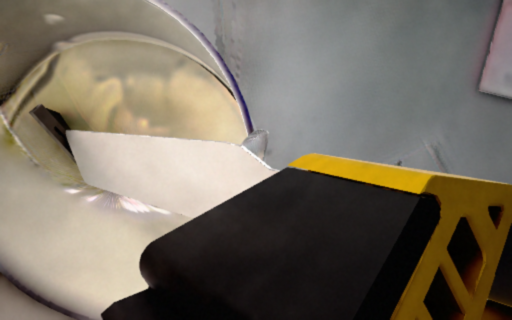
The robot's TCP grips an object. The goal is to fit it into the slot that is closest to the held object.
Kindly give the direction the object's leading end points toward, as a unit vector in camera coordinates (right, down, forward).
[-0.55, -0.07, 0.83]
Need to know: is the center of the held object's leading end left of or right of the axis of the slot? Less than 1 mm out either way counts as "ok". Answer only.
left
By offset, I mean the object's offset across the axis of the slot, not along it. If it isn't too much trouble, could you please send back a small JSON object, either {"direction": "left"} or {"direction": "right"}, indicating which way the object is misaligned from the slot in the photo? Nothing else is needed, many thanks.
{"direction": "left"}
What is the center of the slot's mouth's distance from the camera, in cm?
41.7 cm
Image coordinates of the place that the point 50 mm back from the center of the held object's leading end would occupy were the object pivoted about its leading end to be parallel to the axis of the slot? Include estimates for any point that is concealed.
[93, 159]
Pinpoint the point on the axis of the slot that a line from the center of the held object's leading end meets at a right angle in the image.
[76, 149]
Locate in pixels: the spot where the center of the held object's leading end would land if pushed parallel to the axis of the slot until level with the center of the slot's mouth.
[72, 156]
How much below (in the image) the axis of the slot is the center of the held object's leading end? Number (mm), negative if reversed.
5
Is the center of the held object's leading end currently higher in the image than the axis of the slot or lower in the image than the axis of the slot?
lower
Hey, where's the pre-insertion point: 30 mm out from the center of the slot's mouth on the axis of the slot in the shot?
[85, 150]
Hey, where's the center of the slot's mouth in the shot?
[74, 149]
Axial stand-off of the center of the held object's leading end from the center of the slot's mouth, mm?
Can't tell exactly when looking along the axis: roughly 0 to 34 mm. A side view would help.
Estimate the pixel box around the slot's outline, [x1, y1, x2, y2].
[53, 126, 95, 171]
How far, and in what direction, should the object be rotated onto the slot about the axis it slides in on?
20 degrees counterclockwise
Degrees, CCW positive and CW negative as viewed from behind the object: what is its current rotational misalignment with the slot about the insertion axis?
-20°
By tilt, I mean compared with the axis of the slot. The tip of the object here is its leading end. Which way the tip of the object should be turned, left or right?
It should be turned to the right.
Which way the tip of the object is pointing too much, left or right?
It points too much to the left.
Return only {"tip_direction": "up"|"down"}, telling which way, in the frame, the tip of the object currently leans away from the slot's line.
{"tip_direction": "up"}
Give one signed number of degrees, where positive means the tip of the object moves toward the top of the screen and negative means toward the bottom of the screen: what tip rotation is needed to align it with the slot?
-2
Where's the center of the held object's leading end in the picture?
[74, 156]
